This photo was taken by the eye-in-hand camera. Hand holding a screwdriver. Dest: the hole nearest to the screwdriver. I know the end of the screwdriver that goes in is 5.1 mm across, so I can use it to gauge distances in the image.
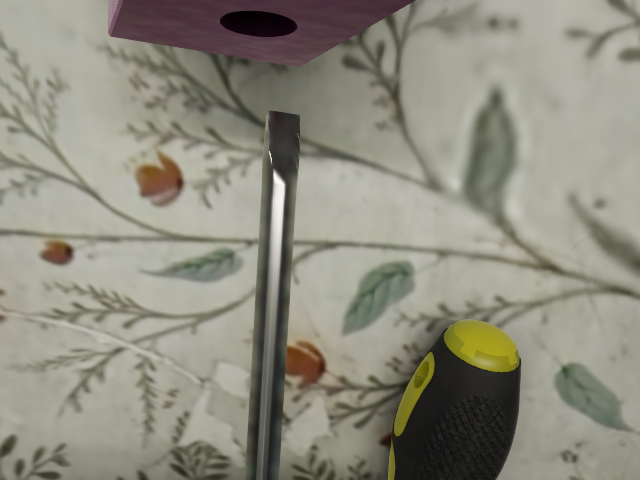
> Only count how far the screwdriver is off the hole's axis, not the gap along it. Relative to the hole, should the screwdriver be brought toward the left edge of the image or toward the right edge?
It should be brought toward the left edge.
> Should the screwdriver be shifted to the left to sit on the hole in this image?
Yes
